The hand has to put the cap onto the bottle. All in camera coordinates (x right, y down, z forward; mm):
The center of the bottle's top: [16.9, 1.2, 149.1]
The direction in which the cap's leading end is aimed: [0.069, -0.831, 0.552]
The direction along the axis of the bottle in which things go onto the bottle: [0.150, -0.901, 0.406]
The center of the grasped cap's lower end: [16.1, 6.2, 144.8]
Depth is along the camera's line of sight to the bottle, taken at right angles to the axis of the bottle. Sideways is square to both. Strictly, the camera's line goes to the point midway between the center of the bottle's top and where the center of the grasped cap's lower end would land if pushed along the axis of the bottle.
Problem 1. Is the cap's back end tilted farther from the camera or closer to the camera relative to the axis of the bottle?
Closer

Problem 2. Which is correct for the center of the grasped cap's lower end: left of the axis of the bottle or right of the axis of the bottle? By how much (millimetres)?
0 mm

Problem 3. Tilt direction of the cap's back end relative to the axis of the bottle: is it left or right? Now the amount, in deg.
5 degrees right

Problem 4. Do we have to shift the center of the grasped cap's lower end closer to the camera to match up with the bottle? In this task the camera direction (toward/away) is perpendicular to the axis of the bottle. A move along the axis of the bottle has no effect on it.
No
